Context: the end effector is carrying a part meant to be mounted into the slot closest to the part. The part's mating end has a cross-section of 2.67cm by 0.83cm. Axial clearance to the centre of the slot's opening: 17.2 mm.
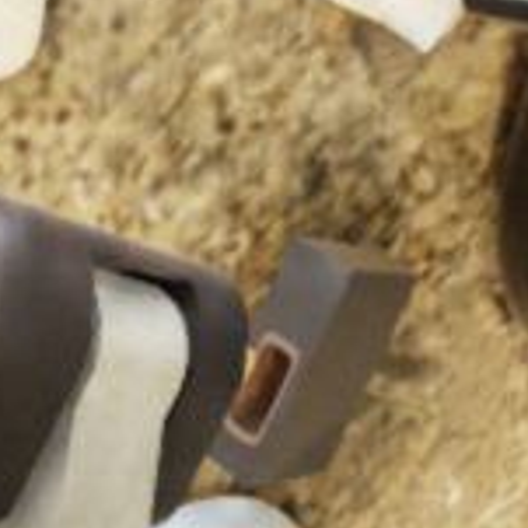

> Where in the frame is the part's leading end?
(235, 381)

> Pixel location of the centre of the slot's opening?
(260, 389)

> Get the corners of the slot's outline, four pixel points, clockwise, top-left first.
(265, 338), (295, 358), (255, 439), (227, 418)

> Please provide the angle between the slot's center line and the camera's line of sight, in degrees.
36

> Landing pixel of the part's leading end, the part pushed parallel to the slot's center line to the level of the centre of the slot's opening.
(266, 379)

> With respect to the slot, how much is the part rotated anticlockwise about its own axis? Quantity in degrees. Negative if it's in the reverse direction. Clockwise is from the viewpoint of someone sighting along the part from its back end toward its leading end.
0

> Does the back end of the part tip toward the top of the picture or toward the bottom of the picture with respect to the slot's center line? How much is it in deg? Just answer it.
1 degree up

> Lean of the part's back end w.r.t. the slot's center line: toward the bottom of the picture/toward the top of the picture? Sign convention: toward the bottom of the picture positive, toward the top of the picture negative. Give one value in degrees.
-1

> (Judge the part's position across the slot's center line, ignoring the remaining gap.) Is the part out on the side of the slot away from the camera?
No

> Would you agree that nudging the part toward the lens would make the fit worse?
Yes
